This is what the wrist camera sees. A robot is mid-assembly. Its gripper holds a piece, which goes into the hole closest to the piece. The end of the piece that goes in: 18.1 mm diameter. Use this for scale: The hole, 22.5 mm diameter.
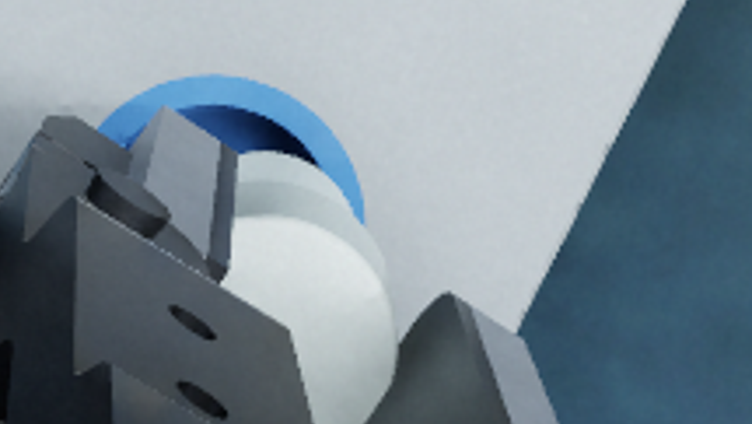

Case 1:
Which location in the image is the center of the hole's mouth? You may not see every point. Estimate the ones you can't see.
(213, 225)
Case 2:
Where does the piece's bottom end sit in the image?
(263, 240)
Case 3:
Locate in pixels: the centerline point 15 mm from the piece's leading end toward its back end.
(263, 290)
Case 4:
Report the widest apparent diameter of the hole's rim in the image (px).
244 px
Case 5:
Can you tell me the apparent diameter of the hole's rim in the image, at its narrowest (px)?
239 px
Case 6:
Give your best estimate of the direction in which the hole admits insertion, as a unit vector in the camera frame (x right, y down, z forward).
[0.01, -0.12, 0.99]
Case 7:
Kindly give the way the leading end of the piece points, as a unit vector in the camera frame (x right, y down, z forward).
[0.01, -0.20, 0.98]
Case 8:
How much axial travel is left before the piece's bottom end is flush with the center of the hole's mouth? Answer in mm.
Can't tell exactly from nearly end-on: roughly 7 to 29 mm. A side view would settle it.
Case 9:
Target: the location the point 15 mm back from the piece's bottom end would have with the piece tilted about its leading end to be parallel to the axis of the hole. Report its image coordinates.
(263, 276)
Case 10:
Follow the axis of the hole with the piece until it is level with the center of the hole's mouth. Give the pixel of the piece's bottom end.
(264, 220)
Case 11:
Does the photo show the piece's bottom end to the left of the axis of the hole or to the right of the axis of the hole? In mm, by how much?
Right, 5 mm
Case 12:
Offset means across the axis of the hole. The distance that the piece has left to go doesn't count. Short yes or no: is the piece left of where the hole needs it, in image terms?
No
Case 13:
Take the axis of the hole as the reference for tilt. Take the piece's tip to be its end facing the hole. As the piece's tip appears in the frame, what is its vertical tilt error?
Tip tilted up
